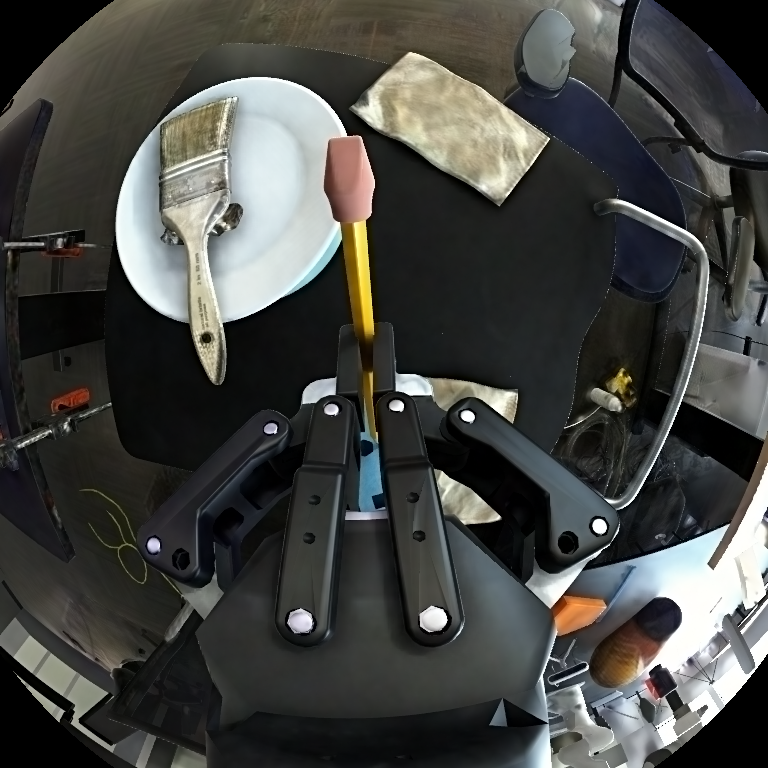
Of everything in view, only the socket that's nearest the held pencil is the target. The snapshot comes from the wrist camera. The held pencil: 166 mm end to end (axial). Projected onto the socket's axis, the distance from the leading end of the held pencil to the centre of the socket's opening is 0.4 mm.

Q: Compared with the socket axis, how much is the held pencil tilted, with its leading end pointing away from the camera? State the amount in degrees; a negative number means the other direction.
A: +6

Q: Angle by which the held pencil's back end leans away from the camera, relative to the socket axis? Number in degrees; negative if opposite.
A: -6

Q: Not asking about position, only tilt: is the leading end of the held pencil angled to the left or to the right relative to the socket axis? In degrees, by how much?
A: 0°

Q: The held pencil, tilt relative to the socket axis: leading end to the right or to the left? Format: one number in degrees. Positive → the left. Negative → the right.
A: 0

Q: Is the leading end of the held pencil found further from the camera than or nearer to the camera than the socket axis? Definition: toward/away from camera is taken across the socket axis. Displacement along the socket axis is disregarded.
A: further

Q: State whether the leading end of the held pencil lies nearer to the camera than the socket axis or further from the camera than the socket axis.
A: further

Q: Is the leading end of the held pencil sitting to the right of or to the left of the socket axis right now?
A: right

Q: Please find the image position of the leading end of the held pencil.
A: (377, 443)

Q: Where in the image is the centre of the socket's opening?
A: (364, 447)

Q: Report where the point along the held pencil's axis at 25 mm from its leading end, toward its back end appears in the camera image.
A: (375, 424)

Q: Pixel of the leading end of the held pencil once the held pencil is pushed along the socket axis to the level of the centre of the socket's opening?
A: (377, 443)

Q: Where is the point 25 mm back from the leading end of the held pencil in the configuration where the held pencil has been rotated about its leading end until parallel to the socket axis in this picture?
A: (374, 420)

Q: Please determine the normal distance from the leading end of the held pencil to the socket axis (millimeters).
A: 8.6
